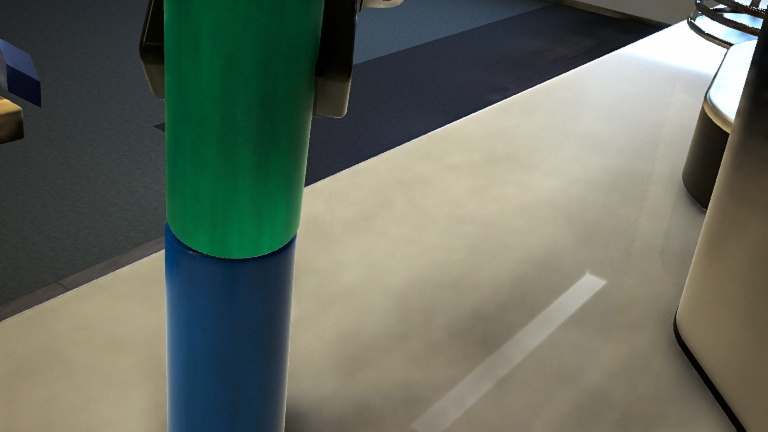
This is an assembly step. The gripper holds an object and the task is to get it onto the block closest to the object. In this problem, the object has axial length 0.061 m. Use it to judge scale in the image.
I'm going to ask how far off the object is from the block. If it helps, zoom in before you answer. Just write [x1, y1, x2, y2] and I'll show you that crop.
[70, 0, 460, 390]
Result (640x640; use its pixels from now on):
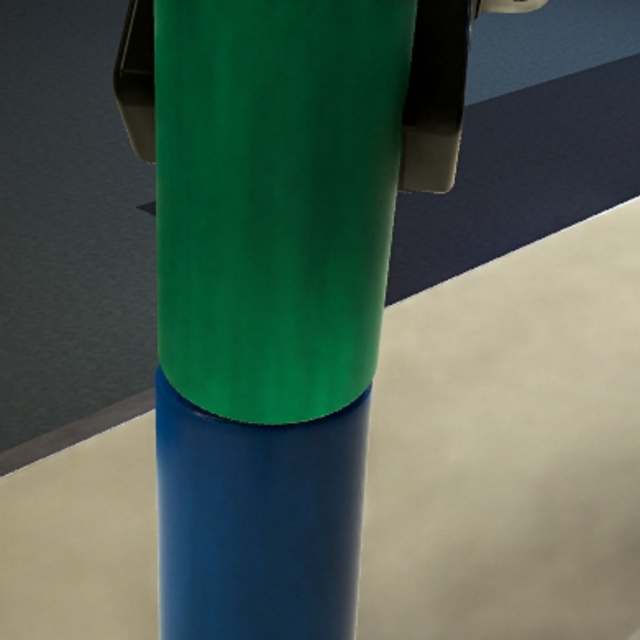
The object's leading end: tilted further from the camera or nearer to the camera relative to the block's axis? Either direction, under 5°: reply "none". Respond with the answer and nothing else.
Further
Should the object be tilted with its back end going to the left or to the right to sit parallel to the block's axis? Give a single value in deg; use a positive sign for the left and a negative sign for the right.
+1
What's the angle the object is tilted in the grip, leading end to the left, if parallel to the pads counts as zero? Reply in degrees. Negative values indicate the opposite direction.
+1
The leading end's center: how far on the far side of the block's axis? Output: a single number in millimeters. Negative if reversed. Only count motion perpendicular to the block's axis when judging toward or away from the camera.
-0.4
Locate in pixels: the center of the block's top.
(265, 371)
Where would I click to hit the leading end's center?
(269, 354)
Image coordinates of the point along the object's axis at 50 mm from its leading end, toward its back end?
(286, 18)
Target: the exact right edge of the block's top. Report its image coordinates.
(373, 373)
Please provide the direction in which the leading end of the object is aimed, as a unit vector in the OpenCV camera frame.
[-0.14, 0.78, 0.61]
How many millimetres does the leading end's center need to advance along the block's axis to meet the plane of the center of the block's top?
2.8 mm
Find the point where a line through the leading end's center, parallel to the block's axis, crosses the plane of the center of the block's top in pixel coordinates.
(269, 373)
